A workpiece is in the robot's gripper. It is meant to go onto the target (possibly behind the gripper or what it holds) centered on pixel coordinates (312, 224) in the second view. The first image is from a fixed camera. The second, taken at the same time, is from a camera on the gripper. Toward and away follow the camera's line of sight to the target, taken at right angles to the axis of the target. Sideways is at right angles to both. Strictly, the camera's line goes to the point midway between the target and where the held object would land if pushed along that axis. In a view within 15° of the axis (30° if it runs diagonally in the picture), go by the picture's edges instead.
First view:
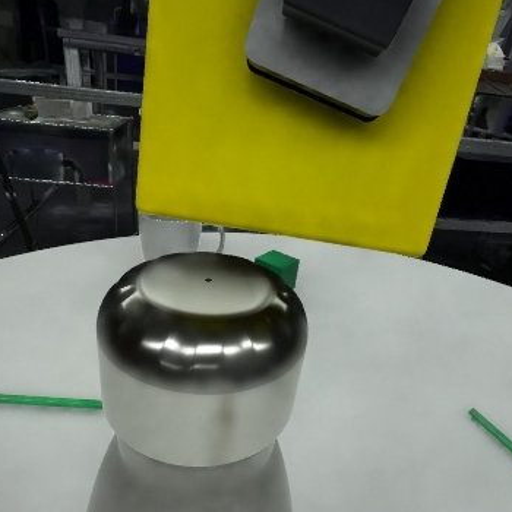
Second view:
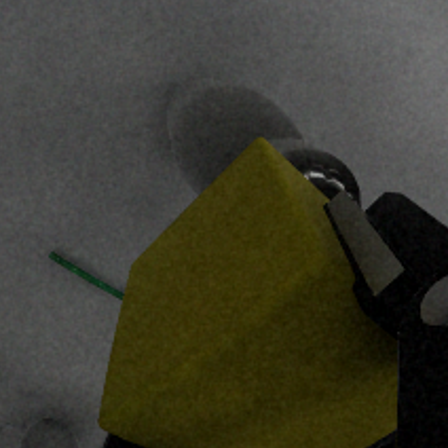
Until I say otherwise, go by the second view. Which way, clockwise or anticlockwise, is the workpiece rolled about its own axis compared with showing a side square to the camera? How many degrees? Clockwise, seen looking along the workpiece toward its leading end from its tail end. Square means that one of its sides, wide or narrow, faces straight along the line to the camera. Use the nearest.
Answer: 34° anticlockwise

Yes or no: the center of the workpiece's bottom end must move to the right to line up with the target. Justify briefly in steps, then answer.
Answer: Leading end at [258, 258], target at [312, 224]
Gap along the axis ≈ 10.1 mm
Pushed straight on, it lands at [249, 242]
Its miss has a component of 61.2 px to the left
Scale that way ≈ 3.36 px/mm
Offset = 61.2 / 3.36 = 18.2 mm
Answer: yes

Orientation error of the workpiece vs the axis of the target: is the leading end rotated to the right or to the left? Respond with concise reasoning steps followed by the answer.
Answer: Leading end at [258, 258]
50 mm back along its center line: [302, 419]
If it were straight, that would be at [345, 396]
The difference has a component of 47.8 px to the left
At about 5.93 px/mm, that's 47.8 / 5.93 = 8.1 mm
Its tail end leans asin(8.1 / 50) = 9° that way, so its leading end points to the right
Answer: right

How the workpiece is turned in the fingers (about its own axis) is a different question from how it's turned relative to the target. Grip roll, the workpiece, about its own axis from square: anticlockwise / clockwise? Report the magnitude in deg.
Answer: 2° anticlockwise
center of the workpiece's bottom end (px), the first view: [275, 213]
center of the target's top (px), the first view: [208, 280]
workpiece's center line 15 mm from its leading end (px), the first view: [288, 143]
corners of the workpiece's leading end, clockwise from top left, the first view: [132, 213], [186, 185], [358, 213], [426, 260]
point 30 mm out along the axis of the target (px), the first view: [220, 119]
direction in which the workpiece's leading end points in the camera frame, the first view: [-0.15, 0.94, 0.31]
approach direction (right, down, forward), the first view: [-0.11, 0.88, 0.46]
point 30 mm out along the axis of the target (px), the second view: [362, 272]
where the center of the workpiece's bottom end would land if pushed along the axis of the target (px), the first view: [269, 254]
